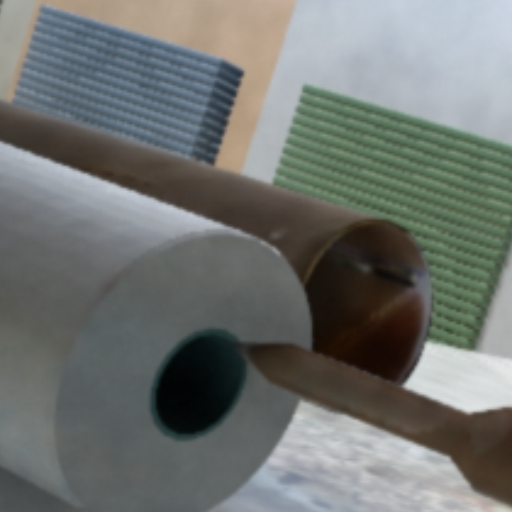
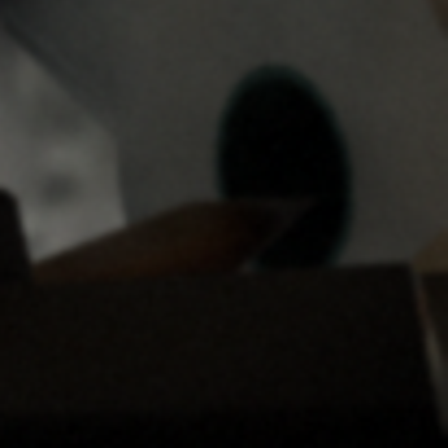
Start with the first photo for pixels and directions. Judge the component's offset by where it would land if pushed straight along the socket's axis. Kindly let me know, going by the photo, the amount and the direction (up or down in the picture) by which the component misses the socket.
Up, 5 mm

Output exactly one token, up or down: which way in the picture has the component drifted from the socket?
up

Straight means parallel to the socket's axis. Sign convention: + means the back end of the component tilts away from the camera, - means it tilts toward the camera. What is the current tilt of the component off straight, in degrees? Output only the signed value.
+10

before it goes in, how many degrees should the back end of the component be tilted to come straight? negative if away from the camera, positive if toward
+10°
